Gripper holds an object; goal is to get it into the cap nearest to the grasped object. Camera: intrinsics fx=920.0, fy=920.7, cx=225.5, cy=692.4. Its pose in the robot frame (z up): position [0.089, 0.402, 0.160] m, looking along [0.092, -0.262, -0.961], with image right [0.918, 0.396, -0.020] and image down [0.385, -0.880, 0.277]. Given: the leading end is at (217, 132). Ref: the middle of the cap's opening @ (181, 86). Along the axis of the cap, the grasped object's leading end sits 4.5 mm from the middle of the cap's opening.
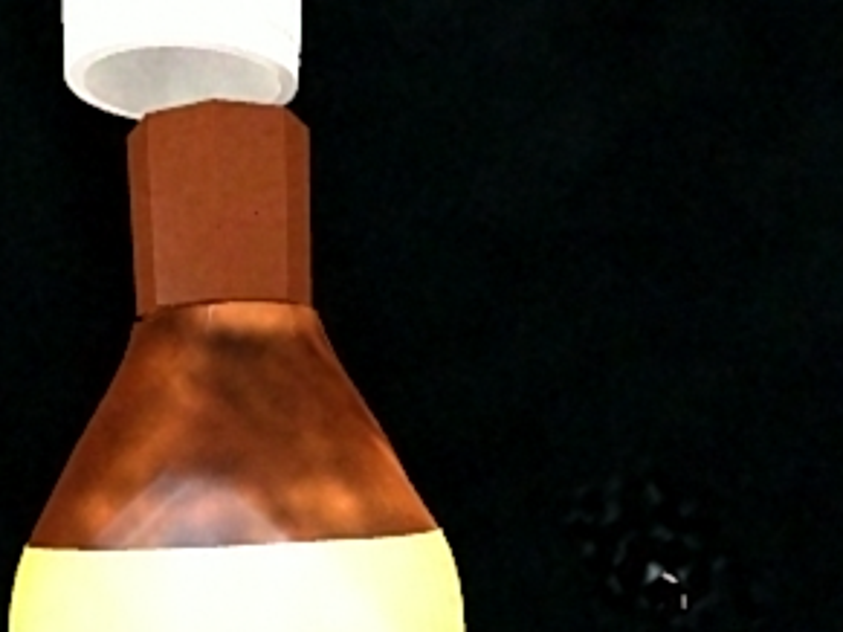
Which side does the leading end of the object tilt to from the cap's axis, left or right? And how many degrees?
Left, 3.5 degrees

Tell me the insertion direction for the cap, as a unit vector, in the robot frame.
[-0.38, 0.93, -0.01]

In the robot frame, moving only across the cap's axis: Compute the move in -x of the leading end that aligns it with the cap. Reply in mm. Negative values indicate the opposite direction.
4.2

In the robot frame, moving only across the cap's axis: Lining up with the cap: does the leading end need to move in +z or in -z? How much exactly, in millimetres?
+z, 2.1 mm

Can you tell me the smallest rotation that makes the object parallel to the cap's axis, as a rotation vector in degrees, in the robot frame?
[1, 0, -4]

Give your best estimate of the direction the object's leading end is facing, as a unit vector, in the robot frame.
[-0.43, 0.90, -0.03]

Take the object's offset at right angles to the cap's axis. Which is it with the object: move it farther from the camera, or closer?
Move it closer to the camera, 1.8 mm.

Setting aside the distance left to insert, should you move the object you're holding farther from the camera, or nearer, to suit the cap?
Nearer

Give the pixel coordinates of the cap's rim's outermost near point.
(180, 45)

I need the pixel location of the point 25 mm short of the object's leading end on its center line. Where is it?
(225, 338)

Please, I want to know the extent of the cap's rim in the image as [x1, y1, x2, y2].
[81, 46, 279, 119]

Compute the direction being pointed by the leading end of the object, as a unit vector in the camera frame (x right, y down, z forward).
[-0.04, -0.97, -0.25]

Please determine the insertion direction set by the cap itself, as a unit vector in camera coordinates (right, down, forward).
[0.02, -0.96, -0.26]

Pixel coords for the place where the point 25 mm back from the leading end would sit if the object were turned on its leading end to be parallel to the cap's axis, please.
(213, 339)

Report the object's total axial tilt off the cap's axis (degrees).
3.7 degrees

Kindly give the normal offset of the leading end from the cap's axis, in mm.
4.9 mm
